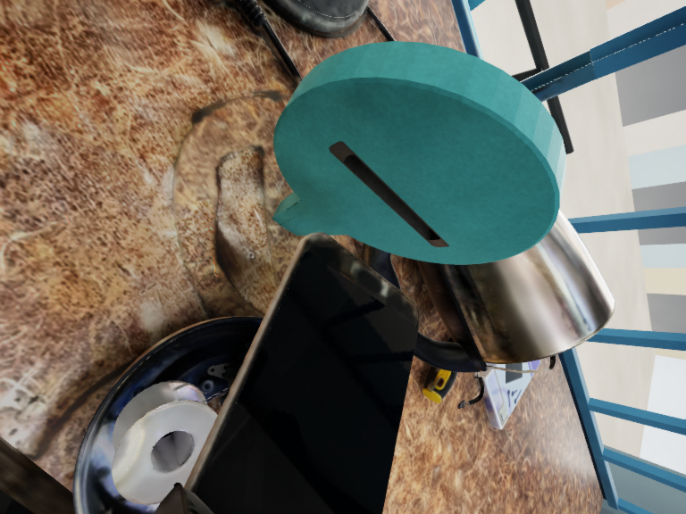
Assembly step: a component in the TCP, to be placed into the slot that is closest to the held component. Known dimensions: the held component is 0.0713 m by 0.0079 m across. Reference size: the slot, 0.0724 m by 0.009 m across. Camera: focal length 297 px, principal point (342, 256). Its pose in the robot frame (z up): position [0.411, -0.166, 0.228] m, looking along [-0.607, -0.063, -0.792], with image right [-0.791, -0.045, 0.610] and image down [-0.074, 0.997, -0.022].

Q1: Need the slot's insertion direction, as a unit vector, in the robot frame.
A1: [-0.41, -0.91, 0.00]
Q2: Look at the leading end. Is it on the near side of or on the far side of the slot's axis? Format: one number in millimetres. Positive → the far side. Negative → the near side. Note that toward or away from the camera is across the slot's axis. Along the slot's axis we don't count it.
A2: -5.5
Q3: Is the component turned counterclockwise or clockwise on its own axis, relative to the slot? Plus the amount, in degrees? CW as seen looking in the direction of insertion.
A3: 3° counterclockwise
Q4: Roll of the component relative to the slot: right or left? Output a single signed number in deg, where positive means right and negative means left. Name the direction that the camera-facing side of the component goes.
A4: -3
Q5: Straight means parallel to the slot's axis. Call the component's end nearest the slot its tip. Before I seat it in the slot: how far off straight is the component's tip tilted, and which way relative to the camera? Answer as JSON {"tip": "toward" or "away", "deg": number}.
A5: {"tip": "away", "deg": 10}
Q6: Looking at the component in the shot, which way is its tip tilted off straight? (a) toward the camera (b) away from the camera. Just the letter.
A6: b
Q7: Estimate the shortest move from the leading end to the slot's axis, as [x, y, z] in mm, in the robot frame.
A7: [-3.2, 1.4, -4.2]
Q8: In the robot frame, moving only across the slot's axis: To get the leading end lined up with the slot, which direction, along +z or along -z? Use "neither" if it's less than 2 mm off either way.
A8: -z
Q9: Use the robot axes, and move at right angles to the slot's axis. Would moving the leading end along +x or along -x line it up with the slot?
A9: -x
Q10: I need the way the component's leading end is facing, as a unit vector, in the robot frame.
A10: [-0.47, -0.86, -0.18]
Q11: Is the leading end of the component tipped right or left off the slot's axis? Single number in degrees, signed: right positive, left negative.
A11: -3
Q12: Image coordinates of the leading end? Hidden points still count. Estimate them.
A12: (370, 271)
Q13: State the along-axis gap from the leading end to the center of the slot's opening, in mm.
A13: 40.5
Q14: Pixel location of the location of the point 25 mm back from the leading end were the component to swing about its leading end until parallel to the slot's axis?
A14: (349, 324)
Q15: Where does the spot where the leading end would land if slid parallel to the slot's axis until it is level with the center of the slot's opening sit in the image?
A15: (398, 198)
